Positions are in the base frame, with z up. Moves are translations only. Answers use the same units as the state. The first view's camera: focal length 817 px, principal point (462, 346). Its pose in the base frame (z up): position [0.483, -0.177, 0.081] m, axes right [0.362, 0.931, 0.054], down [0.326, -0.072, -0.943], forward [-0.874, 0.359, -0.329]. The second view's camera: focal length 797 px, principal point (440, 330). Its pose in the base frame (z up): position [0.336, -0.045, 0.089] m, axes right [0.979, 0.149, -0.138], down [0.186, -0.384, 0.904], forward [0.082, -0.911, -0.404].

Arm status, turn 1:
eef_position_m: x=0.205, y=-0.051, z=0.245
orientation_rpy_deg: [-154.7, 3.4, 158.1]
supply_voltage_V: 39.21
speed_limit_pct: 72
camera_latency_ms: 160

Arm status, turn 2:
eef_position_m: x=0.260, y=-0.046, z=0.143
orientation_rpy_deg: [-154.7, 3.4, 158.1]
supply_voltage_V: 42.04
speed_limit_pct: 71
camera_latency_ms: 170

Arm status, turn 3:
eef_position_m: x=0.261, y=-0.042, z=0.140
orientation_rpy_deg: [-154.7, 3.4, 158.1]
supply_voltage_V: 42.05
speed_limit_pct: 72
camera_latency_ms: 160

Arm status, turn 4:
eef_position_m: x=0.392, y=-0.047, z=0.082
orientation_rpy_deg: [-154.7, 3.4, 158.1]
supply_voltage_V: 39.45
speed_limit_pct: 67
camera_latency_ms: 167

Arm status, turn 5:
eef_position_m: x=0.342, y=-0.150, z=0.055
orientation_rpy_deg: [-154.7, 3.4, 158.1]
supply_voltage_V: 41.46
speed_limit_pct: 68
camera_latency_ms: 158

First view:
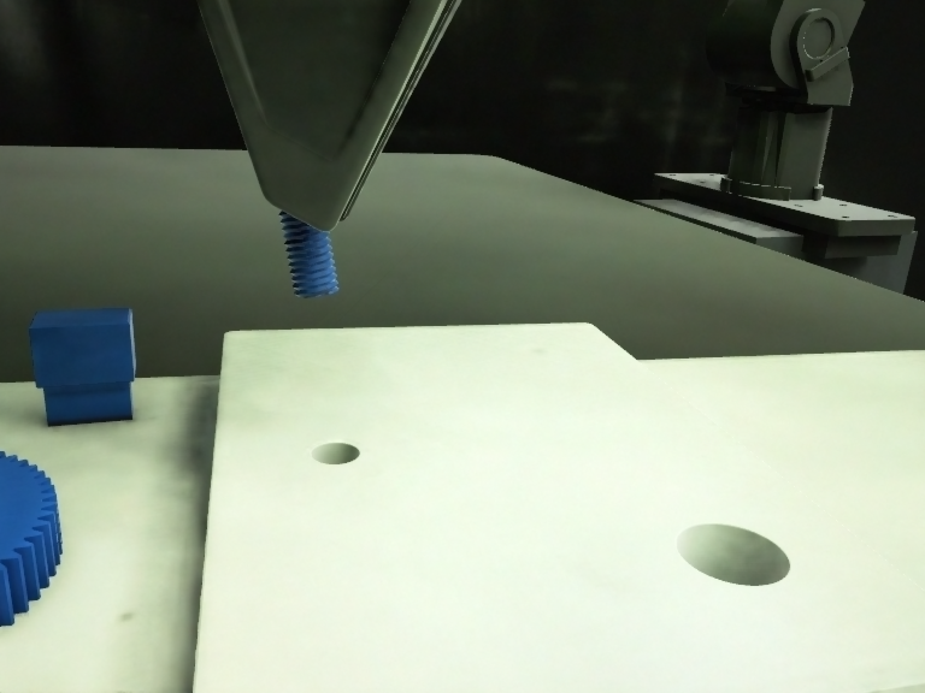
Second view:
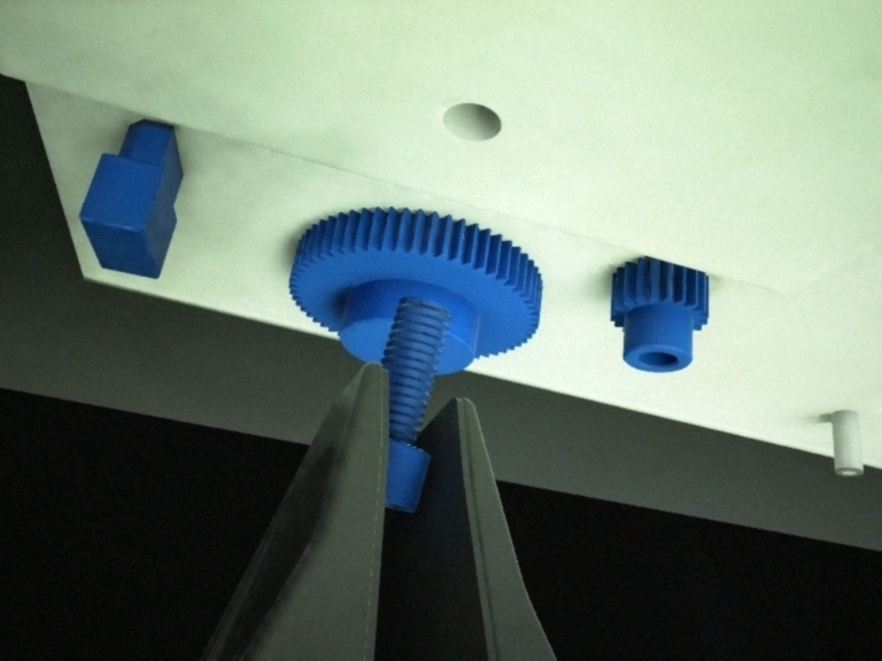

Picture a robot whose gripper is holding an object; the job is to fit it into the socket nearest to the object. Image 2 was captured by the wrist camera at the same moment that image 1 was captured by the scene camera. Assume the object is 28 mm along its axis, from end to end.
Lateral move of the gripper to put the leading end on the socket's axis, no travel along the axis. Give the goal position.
x=0.344, y=-0.147, z=0.055
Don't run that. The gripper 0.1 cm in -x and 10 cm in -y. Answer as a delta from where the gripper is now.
x=-0.001, y=-0.100, z=0.000
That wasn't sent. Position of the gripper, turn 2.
x=0.260, y=-0.046, z=0.143
